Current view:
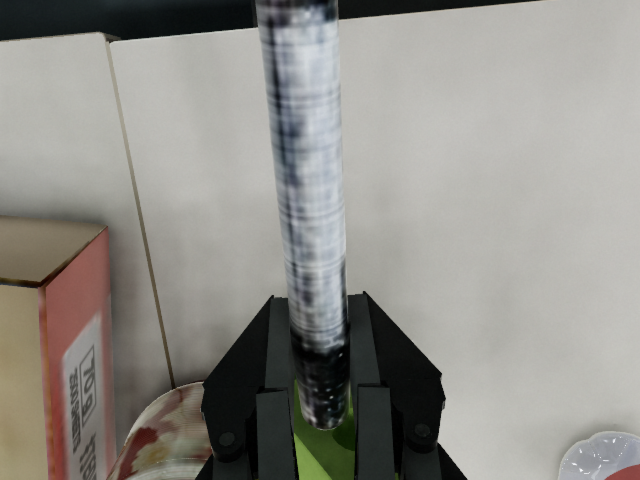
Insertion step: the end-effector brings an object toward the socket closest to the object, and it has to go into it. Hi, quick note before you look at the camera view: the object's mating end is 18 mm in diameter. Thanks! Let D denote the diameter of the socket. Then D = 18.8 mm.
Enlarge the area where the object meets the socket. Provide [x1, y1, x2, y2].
[190, 260, 410, 480]
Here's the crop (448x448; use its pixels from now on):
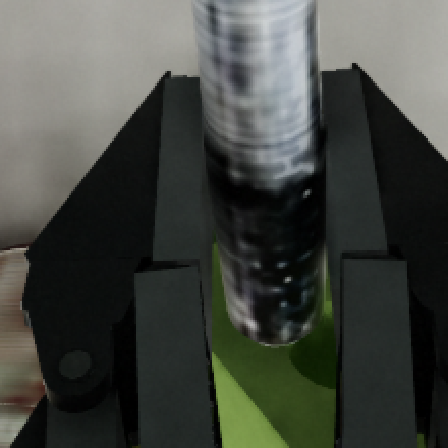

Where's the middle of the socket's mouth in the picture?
[337, 344]

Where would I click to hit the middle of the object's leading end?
[277, 314]

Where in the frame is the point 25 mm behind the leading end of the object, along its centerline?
[269, 210]

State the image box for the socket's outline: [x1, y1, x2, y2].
[285, 302, 389, 389]

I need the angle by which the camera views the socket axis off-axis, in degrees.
39

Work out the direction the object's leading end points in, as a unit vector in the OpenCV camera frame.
[0.05, 0.84, 0.55]

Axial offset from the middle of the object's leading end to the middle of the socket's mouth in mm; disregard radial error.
9.4 mm

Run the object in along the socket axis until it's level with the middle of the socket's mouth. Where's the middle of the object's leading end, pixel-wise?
[271, 350]

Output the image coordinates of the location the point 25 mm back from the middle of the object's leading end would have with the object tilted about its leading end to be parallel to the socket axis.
[293, 209]

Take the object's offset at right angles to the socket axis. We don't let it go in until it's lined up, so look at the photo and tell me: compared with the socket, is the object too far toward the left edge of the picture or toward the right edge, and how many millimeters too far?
Toward the left edge, 11.3 mm

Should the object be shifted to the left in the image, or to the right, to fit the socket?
It should be shifted to the right.

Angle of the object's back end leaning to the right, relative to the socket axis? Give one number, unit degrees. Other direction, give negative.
-8

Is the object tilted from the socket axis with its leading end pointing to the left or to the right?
right

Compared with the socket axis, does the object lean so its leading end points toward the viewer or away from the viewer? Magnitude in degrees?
2° away

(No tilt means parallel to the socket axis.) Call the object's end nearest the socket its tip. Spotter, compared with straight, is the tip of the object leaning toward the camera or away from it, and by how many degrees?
Away from the camera, 2°

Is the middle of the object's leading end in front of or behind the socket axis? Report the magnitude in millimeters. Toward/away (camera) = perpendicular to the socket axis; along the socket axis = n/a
4.2 mm in front

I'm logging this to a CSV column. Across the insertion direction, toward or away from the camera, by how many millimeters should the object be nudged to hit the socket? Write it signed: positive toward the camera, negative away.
-4.2
